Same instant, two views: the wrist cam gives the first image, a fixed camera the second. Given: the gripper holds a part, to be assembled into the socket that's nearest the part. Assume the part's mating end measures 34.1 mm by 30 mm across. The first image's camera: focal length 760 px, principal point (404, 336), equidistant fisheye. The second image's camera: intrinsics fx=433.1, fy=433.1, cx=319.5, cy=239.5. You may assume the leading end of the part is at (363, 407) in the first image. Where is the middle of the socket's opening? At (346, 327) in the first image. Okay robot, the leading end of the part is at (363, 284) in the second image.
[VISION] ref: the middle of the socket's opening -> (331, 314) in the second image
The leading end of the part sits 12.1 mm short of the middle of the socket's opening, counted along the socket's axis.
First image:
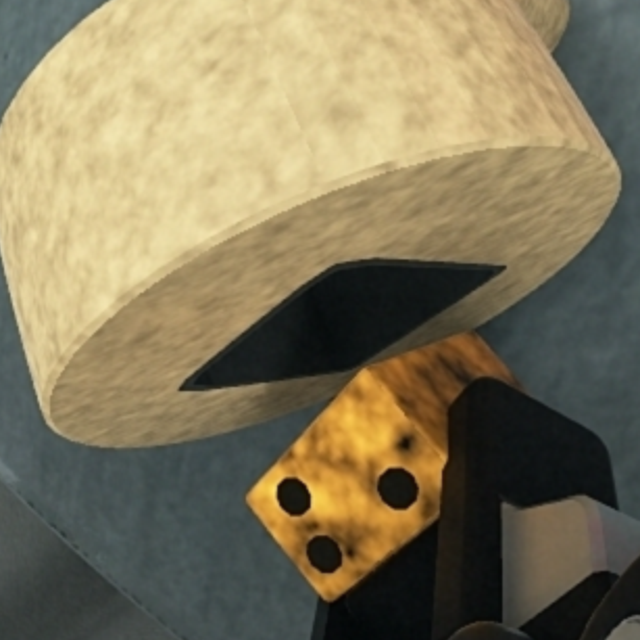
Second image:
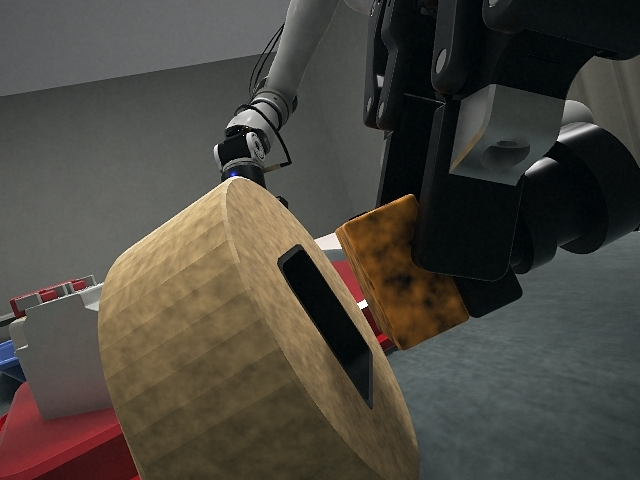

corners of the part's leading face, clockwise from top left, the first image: (363, 364), (473, 326), (363, 437), (239, 499)
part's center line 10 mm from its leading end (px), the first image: (409, 462)
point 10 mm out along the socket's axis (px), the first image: (373, 389)
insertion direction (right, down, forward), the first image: [-0.40, -0.88, 0.23]
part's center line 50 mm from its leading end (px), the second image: (530, 207)
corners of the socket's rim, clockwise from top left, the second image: (278, 267), (302, 246), (369, 349), (368, 403)
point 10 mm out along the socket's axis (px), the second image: (362, 295)
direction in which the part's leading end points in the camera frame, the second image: [-0.91, 0.41, -0.06]
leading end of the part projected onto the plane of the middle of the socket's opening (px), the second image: (325, 307)
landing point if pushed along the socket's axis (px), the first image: (330, 331)

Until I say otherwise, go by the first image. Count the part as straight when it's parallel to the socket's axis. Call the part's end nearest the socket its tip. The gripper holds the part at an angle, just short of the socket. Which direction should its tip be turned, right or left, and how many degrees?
Right, 16 degrees

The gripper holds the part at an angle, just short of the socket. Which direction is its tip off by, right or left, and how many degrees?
Left, 16 degrees

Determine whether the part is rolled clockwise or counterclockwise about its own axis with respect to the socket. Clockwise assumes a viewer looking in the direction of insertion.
clockwise

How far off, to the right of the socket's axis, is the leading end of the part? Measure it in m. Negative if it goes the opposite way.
-0.0023

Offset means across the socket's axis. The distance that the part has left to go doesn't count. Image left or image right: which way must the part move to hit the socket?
Image right

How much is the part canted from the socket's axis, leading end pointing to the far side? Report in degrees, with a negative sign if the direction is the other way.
1

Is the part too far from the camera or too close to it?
Too close to the camera, by 1.5 mm.

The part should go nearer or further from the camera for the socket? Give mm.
Further, 1.5 mm.

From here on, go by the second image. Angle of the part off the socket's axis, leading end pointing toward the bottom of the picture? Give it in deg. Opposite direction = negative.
-6

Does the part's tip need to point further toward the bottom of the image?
Yes
